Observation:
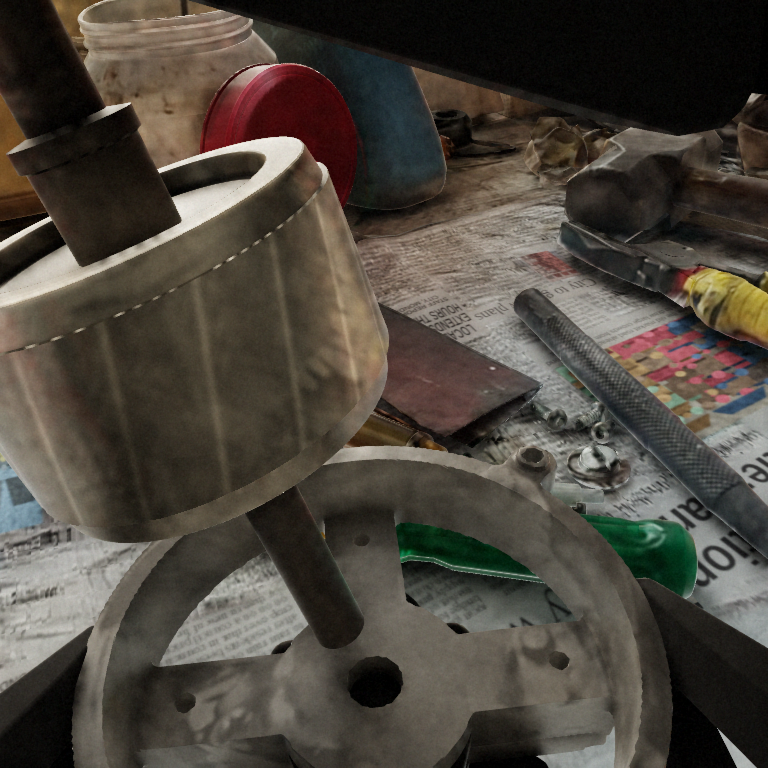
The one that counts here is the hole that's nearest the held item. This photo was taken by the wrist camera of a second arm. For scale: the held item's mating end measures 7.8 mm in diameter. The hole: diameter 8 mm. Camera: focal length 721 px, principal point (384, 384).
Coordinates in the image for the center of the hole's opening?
(374, 681)
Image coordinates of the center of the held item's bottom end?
(340, 627)
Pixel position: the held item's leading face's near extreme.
(341, 647)
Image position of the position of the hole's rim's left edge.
(347, 684)
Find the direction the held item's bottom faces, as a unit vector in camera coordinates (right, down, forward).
[0.32, 0.81, 0.49]
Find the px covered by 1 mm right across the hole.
6.7
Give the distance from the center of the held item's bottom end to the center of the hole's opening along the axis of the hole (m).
0.005
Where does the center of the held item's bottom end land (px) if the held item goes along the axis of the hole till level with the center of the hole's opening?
(342, 645)
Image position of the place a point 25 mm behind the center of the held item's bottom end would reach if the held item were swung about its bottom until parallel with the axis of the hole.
(326, 511)
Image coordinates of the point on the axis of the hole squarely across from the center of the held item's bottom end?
(373, 663)
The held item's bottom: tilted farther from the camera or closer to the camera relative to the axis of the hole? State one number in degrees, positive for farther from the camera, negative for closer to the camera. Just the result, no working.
-6.5
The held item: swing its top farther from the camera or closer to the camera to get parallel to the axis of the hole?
Closer
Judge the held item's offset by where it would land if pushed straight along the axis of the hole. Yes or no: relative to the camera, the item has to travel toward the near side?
Yes
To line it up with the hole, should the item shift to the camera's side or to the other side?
the camera's side
